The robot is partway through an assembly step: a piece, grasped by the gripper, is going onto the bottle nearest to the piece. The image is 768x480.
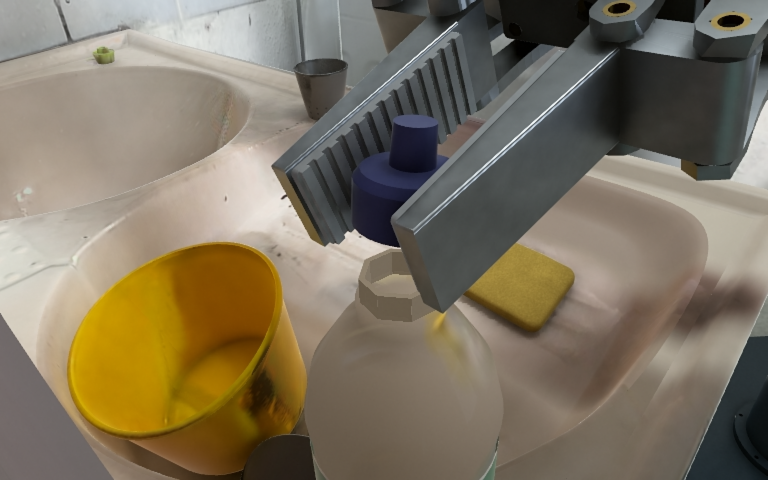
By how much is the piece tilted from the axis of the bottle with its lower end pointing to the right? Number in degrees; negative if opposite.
-4
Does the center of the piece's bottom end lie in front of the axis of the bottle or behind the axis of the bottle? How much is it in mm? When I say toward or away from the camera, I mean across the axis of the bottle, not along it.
in front, 1 mm
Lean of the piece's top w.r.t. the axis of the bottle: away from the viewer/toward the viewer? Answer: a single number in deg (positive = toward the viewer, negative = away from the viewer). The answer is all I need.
-6
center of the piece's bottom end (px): (409, 220)
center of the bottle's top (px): (400, 271)
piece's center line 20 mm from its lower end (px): (415, 130)
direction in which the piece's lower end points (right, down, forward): [-0.04, 0.88, 0.47]
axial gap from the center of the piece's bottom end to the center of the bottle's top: 15 mm
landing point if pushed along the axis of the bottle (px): (409, 275)
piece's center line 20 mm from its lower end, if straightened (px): (407, 134)
